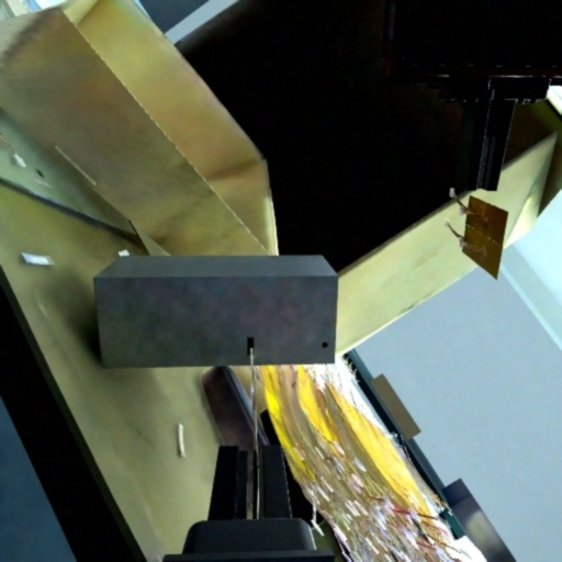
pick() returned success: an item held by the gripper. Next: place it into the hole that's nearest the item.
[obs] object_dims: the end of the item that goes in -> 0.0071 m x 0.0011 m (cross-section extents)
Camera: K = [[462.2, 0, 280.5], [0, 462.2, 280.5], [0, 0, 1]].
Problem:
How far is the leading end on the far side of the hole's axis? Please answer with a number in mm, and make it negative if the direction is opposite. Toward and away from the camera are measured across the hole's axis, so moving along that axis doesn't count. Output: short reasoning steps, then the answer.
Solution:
Leading end at (251, 354), hole at (250, 346)
Gap along the axis ≈ 0.9 mm
Pushed straight in, it lands at (251, 353)
Its miss has a component of 7.1 px away from the camera
Scale that way ≈ 1.82 px/mm
Offset = 7.1 / 1.82 = 3.9 mm
Answer: 3.9

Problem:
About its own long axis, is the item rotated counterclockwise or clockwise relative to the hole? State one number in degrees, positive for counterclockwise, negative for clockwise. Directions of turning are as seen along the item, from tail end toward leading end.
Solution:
0

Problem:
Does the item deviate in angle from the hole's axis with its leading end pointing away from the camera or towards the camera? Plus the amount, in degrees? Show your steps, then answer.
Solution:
If it were straight, the item would be seen about 24° from end-on
It's seen about 28° from end-on
Its tail end leans 28 - 24 = 4° away from the camera, so its leading end points towards the camera
Answer: towards, 4 deg

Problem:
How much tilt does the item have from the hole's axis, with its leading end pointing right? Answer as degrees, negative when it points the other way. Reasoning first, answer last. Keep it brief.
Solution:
Leading end at (251, 354)
50 mm back along its center line: (253, 412)
If it were straight, that would be at (253, 403)
The difference has a component of 0.1 px right
At about 2.46 px/mm, that's 0.1 / 2.46 = 0.0 mm
Its tail end leans asin(0.0 / 50) = 0° that way
Answer: 0
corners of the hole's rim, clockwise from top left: (247, 337), (253, 337), (253, 354), (247, 354)
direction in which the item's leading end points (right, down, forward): [-0.07, -0.33, 0.94]
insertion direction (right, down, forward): [-0.07, -0.25, 0.96]
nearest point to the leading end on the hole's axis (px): (250, 346)
